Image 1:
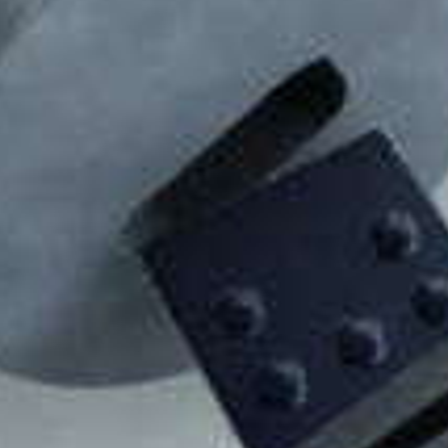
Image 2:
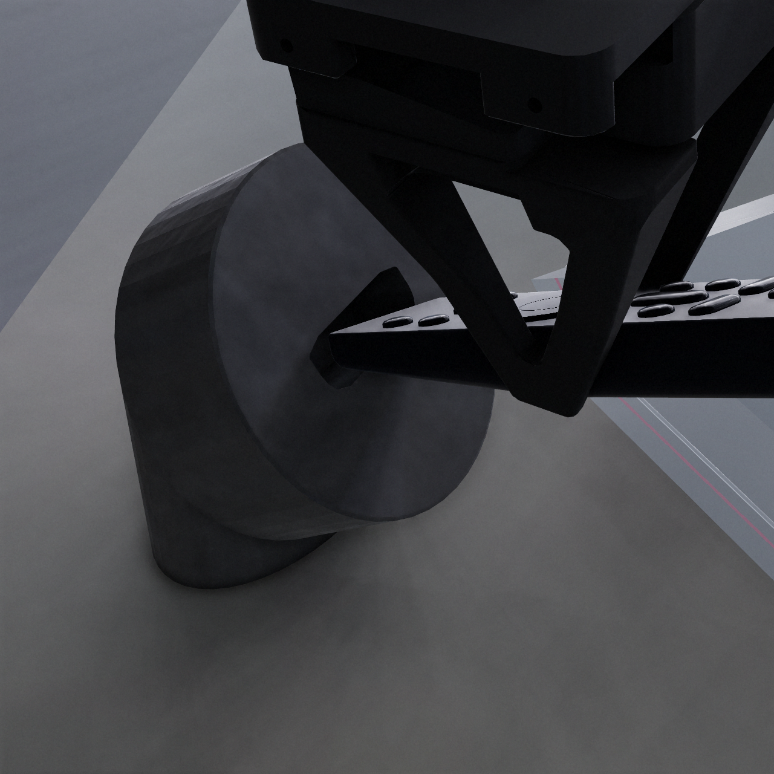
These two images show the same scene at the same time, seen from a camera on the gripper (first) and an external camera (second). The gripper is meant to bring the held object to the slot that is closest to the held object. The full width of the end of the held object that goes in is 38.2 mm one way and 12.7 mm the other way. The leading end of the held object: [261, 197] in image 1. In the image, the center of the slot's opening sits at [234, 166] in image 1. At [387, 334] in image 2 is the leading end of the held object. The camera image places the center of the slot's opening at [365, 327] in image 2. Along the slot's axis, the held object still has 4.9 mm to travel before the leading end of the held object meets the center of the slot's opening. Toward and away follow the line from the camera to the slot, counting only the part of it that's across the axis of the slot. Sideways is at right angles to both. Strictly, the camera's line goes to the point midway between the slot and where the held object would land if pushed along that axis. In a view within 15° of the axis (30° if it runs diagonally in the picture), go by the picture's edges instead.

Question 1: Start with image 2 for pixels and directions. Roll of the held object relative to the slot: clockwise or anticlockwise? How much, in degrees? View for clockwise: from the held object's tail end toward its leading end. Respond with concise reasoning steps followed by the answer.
Across its leading end, its midline runs from [383, 315] to [390, 352]
Matched to the slot, that would run from [379, 317] to [394, 349]
So it's rolled about 21° clockwise
So: clockwise, 21°
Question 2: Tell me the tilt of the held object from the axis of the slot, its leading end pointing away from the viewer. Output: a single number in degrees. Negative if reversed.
3
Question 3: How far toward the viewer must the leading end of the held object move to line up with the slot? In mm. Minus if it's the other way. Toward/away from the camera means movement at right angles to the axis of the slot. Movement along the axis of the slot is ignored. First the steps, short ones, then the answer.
Image 2: leading end at [387, 334], slot at [365, 327]
Image 1: leading end at [261, 197], slot at [234, 166]
Let g be the gap along the axis, d the offset away from image 2's camera, and s the offset downward in image 2
s ≈ 2.9 mm
In image 2 it looks 4.3 mm out along the axis: 0.71 g + 0.7 d = 4.3
In image 1 it looks 0.4 mm across the axis (right is positive): 0.97 d - 0.25 s = 0.4
Solving: g = 4.9 mm, d = 1.2 mm
So: 1.2
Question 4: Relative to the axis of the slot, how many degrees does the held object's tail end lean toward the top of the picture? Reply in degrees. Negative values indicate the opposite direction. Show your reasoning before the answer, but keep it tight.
Leading end at [387, 334]
50 mm back along its center line: [553, 331]
If it were straight, that would be at [550, 282]
The difference has a component of 46.9 px toward the bottom of the picture
At about 4.76 px/mm, that's 46.9 / 4.76 = 9.9 mm
Its tail end leans asin(9.9 / 50) = 11° that way, so its leading end points toward the top of the picture
So: -11
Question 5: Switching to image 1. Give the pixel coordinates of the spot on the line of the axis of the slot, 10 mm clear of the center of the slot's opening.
[269, 213]
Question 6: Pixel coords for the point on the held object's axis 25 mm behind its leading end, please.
[351, 344]
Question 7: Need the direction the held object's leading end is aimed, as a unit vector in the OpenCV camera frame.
[-0.48, -0.73, 0.49]
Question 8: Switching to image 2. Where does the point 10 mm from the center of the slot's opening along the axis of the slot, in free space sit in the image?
[395, 318]
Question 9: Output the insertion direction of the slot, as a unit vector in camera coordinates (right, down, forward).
[-0.69, 0.19, 0.70]
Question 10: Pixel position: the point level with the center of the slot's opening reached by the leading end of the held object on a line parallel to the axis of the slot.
[372, 338]
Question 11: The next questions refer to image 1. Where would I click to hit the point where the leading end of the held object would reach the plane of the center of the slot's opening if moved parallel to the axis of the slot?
[244, 175]
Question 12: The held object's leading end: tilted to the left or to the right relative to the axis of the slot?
right
